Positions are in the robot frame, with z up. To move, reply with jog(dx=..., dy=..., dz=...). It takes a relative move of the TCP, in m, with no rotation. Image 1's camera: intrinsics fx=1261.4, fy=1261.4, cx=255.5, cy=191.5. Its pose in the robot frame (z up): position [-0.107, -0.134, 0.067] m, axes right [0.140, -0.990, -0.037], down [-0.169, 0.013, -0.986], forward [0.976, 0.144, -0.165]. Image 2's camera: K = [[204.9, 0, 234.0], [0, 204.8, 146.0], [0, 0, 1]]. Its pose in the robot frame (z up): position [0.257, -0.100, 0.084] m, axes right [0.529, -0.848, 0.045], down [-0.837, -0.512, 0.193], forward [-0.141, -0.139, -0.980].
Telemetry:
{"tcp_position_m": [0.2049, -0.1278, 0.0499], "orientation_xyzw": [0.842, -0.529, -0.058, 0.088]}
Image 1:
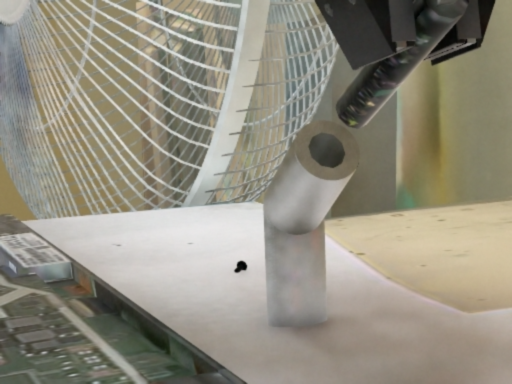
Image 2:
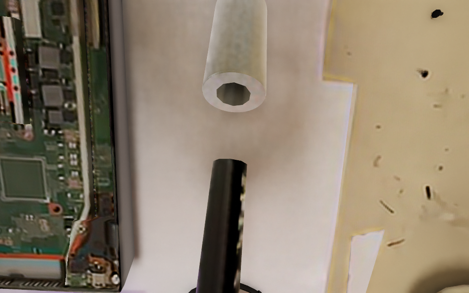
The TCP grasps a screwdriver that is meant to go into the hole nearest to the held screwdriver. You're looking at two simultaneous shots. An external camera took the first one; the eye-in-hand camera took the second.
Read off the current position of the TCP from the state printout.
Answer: [0.2049, -0.1278, 0.0499]
